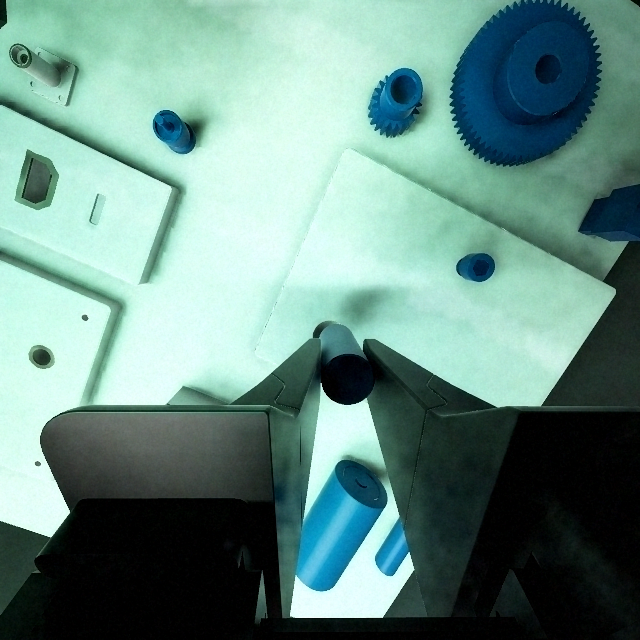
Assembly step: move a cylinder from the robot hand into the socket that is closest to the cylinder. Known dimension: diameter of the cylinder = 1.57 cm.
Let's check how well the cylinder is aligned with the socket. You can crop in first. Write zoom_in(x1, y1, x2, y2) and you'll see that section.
zoom_in(270, 280, 400, 410)
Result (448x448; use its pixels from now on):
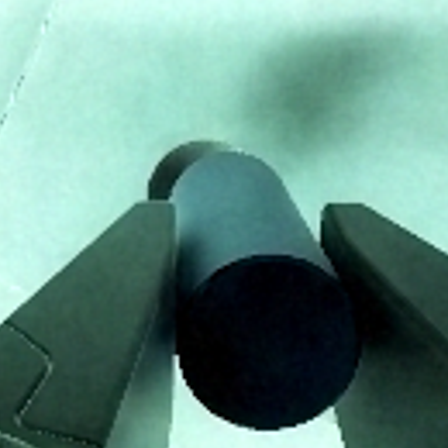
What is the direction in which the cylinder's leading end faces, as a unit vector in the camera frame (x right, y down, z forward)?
[-0.02, -0.17, 0.99]
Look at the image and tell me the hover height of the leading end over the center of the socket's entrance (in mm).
14.6 mm
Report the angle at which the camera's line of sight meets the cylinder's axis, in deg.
14°
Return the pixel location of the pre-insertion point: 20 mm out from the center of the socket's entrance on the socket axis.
(215, 240)
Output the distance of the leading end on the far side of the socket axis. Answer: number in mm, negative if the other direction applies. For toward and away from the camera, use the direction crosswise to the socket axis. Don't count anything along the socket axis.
-1.8
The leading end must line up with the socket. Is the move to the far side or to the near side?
far side
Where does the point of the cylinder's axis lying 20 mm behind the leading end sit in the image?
(241, 252)
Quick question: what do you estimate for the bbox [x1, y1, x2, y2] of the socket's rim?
[148, 140, 264, 252]
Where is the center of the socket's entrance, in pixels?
(206, 197)
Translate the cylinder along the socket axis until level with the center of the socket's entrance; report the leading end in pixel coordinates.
(220, 181)
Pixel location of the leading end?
(228, 210)
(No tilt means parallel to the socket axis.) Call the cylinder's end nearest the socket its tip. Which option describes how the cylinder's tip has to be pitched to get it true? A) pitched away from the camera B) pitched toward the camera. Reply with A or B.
B
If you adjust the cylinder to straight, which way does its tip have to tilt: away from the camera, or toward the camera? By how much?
Toward the camera, 3 degrees
